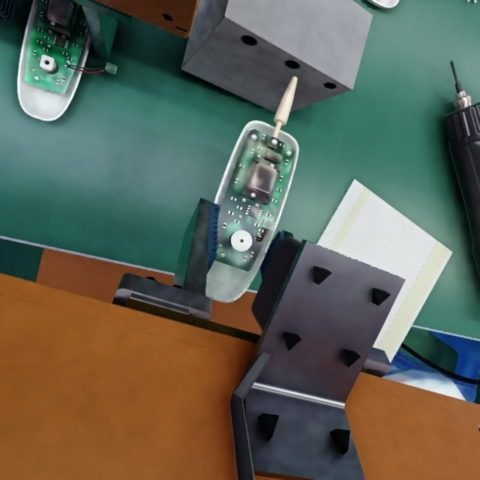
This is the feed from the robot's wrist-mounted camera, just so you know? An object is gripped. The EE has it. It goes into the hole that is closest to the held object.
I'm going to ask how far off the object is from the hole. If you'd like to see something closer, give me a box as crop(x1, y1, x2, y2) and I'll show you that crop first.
crop(230, 0, 350, 120)
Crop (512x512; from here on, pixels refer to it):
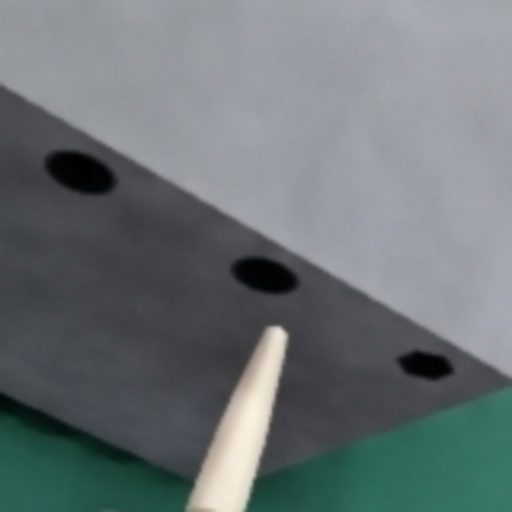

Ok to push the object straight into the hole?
No. Tilt the object's tail end 4° right and 5° away from the camera, pivoting on its leading end. Move the object 3.1 mm left and 5.6 mm away from the camera. Then push it straight in.

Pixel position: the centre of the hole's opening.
x=264, y=276

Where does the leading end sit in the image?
x=276, y=332

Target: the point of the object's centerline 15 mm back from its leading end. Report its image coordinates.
x=236, y=448

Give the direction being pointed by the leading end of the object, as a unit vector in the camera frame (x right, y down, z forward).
[0.33, -0.94, 0.04]

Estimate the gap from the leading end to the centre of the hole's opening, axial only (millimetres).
9.1

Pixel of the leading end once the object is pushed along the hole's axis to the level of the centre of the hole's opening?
x=295, y=258

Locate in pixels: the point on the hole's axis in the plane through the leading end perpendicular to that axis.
x=246, y=347

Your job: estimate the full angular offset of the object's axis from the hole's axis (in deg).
6
